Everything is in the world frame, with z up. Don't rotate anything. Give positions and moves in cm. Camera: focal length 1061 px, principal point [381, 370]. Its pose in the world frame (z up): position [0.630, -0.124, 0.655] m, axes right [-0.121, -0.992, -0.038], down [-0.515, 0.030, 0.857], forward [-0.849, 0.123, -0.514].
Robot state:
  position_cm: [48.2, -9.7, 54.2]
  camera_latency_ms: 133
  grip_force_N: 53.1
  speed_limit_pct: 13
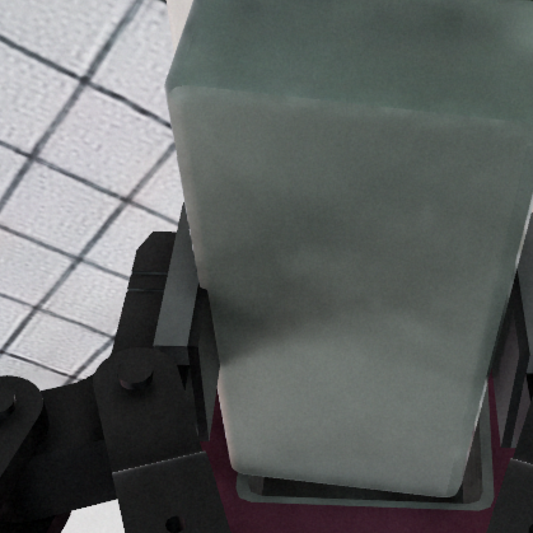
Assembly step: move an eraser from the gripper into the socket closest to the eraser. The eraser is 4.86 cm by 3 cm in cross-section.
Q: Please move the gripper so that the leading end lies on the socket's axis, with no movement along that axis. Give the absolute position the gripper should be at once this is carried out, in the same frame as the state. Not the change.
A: [48.1, -10.0, 54.3]
